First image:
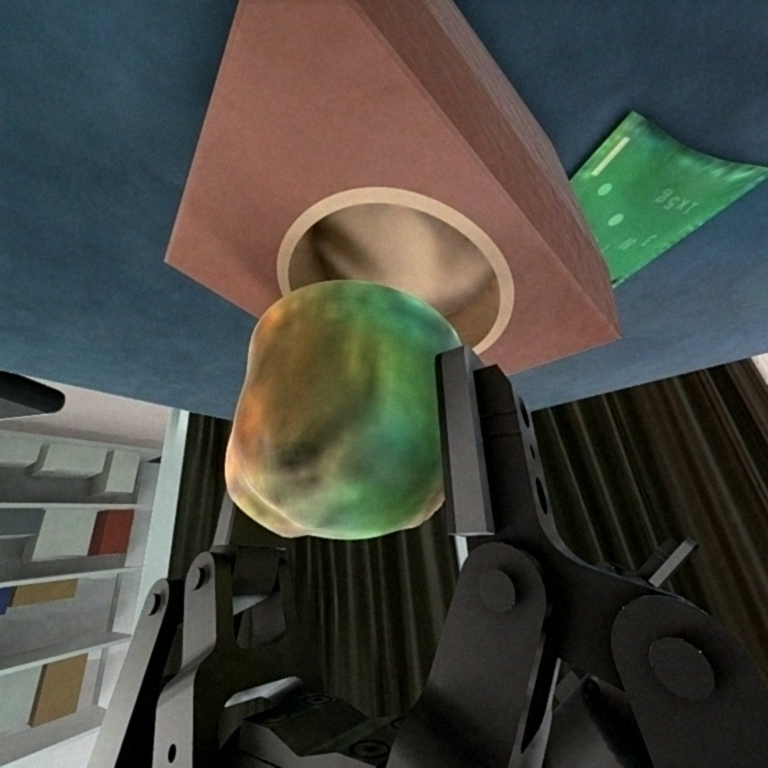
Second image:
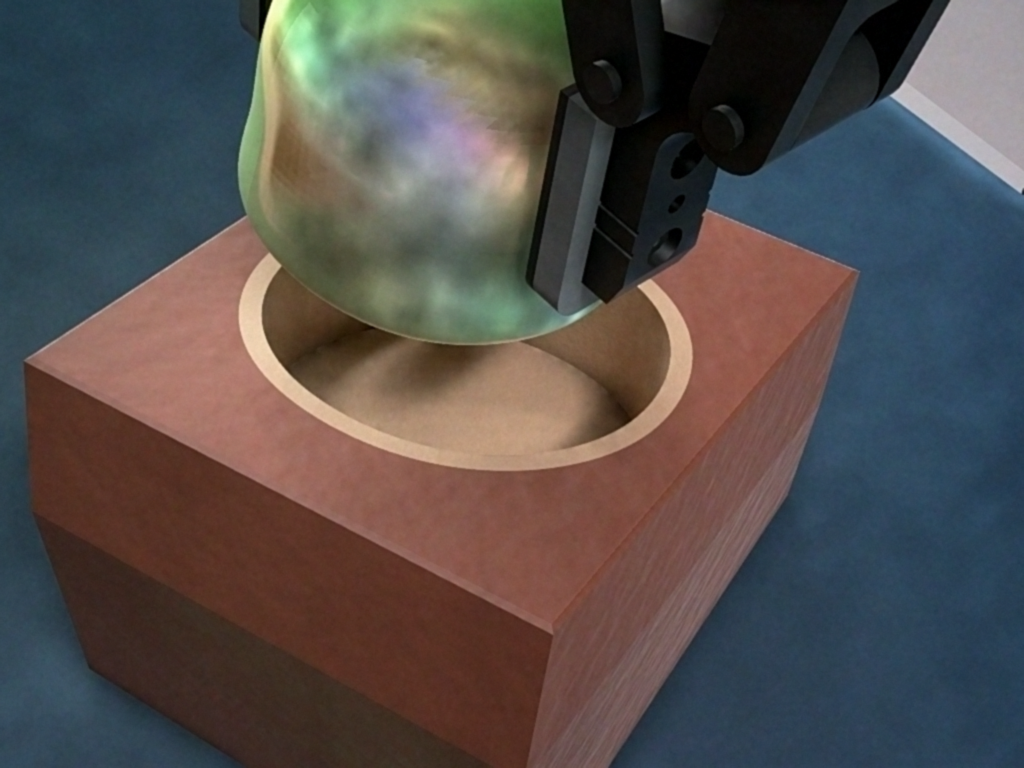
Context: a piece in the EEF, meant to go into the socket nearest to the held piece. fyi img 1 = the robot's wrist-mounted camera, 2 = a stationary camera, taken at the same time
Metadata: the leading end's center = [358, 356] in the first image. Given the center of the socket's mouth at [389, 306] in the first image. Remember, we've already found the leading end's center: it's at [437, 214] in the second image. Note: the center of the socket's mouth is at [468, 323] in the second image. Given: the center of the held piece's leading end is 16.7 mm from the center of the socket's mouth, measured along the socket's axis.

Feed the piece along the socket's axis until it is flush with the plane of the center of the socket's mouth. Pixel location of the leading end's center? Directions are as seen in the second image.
[427, 301]
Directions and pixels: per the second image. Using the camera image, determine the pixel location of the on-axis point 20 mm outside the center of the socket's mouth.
[483, 217]
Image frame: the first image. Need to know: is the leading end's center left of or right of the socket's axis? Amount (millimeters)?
left, 5 mm
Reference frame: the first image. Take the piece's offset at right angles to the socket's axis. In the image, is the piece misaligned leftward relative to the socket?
Yes
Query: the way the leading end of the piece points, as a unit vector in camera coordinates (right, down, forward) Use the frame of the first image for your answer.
[0.06, -0.83, 0.55]
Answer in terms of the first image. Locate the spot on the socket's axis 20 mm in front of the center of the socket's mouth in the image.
[374, 357]
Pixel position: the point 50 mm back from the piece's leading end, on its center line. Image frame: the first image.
[335, 535]
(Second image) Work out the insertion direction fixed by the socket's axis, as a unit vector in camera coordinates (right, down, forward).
[-0.13, 0.79, 0.60]
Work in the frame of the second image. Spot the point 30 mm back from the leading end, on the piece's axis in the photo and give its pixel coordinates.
[472, 56]
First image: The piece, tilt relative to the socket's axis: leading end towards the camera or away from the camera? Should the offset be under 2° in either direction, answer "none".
away
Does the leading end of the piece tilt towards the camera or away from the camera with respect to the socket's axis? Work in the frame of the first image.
away
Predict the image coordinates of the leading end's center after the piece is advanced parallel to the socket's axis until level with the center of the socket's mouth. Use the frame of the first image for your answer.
[371, 315]
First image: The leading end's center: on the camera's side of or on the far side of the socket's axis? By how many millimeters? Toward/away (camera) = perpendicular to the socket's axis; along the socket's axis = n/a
far side, 7 mm
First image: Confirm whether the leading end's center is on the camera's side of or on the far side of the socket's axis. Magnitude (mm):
far side, 7 mm
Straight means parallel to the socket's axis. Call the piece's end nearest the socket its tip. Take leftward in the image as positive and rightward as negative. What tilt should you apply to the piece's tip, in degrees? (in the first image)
-8°
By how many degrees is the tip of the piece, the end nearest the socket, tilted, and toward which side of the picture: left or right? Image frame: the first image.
8° to the left
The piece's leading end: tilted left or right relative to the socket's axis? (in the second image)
left
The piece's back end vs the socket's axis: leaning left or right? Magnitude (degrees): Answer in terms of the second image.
right, 4°
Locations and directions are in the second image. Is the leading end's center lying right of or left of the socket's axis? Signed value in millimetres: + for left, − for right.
7
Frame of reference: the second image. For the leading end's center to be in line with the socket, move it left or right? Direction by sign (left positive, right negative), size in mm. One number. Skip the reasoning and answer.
-7
